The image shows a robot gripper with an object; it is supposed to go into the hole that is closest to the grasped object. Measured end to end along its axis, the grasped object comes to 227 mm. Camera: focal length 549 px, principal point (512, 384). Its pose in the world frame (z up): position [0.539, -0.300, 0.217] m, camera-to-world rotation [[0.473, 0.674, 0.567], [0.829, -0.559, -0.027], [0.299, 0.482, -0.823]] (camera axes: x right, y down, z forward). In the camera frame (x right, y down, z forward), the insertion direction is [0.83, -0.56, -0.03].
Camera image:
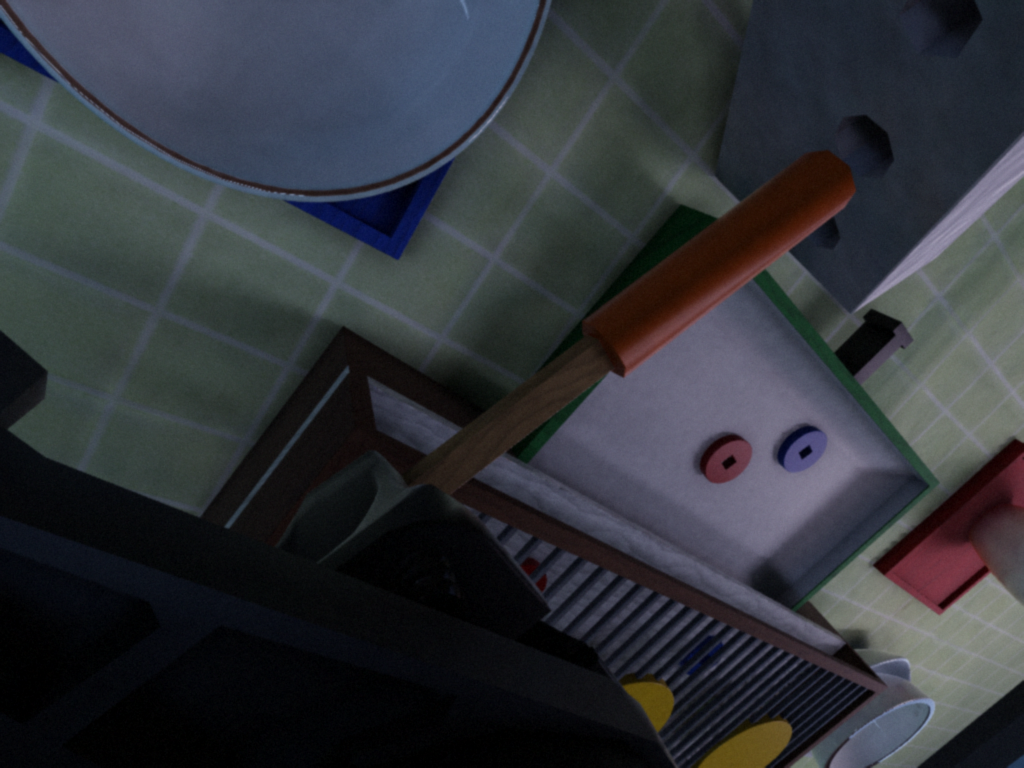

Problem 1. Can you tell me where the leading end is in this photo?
(826, 179)
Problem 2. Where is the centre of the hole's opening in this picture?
(862, 147)
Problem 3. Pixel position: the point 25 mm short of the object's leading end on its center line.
(753, 235)
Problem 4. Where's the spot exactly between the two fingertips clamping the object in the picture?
(363, 508)
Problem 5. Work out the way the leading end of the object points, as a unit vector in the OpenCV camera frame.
[0.79, -0.60, 0.10]
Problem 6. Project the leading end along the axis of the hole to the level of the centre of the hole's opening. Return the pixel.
(893, 133)
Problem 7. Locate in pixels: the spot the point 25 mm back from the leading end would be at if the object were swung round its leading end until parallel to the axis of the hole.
(744, 234)
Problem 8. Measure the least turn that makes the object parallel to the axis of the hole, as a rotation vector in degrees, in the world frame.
[8, 0, 2]
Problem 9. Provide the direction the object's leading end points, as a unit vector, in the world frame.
[0.03, 0.99, -0.14]
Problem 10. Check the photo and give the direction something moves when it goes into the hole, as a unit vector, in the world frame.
[0.00, 1.00, 0.00]
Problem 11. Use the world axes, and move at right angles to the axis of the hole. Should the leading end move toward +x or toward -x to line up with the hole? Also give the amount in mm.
5 mm +x
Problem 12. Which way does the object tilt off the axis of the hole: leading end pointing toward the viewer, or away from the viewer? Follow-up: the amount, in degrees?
7.6° away
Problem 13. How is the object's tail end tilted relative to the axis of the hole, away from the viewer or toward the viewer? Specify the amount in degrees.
7.6° toward
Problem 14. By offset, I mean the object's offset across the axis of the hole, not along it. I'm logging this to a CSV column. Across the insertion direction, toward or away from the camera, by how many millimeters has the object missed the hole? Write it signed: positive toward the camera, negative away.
12
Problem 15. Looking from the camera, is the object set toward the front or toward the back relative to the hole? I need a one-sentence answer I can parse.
It is set toward the front.
